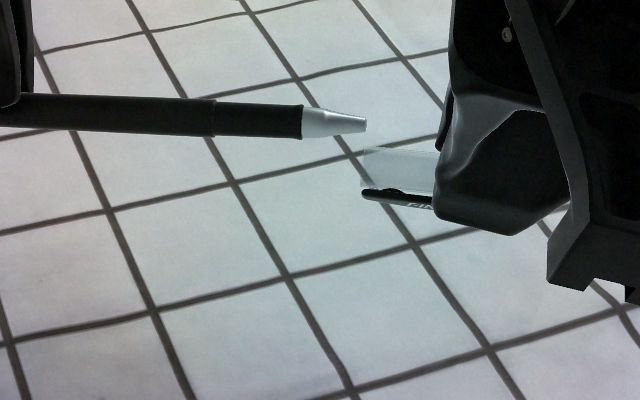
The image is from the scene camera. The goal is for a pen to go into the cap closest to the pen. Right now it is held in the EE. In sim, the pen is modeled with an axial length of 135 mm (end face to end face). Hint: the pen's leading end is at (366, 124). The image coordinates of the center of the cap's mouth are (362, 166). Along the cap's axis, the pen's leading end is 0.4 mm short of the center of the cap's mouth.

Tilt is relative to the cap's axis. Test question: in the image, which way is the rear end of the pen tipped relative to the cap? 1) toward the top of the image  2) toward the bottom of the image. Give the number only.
2
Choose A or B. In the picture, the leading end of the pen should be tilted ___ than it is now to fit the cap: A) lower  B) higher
A
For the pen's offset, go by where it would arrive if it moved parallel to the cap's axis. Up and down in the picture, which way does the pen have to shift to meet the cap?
Down
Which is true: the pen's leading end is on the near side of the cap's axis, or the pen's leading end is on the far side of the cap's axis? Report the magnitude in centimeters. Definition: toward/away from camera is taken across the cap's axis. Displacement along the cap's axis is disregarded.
Unclear from this view: somewhere between 0.40 cm to the near side and 1.40 cm to the far side. I'd look again from closer, or from another side.
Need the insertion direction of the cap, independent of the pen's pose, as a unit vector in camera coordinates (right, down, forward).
[0.99, 0.10, -0.08]
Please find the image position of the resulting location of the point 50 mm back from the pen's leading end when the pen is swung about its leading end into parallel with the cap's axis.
(161, 105)
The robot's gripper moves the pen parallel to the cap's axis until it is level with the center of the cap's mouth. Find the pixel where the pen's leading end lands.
(368, 125)
